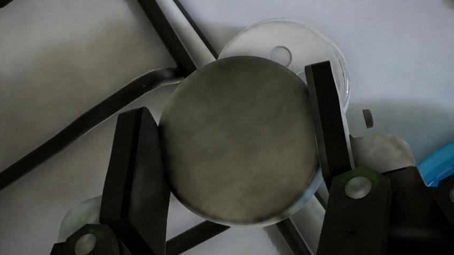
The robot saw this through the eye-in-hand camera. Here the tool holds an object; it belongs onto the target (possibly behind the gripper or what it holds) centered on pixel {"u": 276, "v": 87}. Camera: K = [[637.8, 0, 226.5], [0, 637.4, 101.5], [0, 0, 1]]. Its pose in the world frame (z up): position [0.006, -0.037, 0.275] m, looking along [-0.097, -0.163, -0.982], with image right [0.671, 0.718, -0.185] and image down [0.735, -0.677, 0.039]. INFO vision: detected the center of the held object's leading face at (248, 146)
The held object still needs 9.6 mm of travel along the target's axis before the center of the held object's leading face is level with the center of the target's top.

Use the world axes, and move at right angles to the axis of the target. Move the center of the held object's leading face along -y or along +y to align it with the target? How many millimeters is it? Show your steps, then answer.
Move right ≈ 6.6 mm, along [0.68, 0.73, 0.00]
Move toward the bottom of the picture ≈ -16.4 mm, along [0.73, -0.68, 0.00]
y: 6.6 × 0.73 + -16.4 × -0.68 = 16.0 mm
Answer: 16.0 mm +y
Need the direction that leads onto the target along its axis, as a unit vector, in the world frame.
[0.00, 0.00, -1.00]
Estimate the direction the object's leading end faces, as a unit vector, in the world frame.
[0.25, -0.14, -0.96]
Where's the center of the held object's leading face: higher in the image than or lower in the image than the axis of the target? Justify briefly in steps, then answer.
Leading end at (248, 146), target at (276, 87)
Gap along the axis ≈ 9.6 mm
Pushed straight on, it lands at (253, 143)
Its miss has a component of 56.1 px toward the bottom of the picture
Scale that way ≈ 3.43 px/mm
Offset = 56.1 / 3.43 = 16.4 mm
Answer: lower
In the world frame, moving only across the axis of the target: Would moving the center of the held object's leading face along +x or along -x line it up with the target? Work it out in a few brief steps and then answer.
Move right ≈ 6.6 mm, along [0.68, 0.73, 0.00]
Move toward the bottom of the picture ≈ -16.4 mm, along [0.73, -0.68, 0.00]
x: 6.6 × 0.68 + -16.4 × 0.73 = -7.5 mm
Answer: -x
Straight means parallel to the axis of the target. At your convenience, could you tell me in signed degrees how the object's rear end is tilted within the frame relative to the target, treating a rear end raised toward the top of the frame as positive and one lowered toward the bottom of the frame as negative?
+16°
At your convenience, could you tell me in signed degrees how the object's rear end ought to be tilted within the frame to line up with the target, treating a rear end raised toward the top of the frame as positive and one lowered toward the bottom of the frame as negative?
-16°
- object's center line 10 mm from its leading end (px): (240, 139)
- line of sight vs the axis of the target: 6°
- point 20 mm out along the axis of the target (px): (267, 88)
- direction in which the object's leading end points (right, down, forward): [0.25, 0.24, 0.94]
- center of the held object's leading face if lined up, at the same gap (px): (272, 87)
